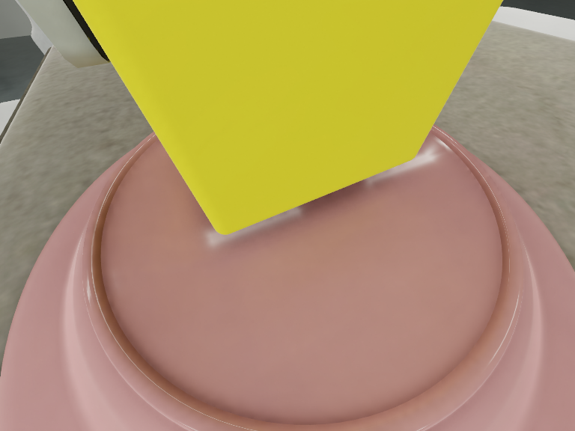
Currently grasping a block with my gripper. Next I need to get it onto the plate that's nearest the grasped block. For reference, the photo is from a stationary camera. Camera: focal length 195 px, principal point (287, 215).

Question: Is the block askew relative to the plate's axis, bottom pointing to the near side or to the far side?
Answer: Near side
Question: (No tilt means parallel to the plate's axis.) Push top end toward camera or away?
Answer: toward
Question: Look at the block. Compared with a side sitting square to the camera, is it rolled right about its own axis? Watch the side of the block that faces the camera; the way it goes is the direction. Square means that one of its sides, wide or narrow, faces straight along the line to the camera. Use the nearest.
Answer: Yes
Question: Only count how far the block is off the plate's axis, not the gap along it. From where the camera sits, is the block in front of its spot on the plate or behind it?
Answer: behind
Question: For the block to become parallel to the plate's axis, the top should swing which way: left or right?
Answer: Right
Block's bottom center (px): (282, 140)
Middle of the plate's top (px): (295, 176)
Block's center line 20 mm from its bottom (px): (277, 72)
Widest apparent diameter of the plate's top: 408 px
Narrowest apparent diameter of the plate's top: 337 px
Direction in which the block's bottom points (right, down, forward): [0.05, 0.61, 0.79]
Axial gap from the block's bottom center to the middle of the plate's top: 4.9 mm
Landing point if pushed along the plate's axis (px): (283, 152)
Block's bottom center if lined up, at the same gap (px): (295, 165)
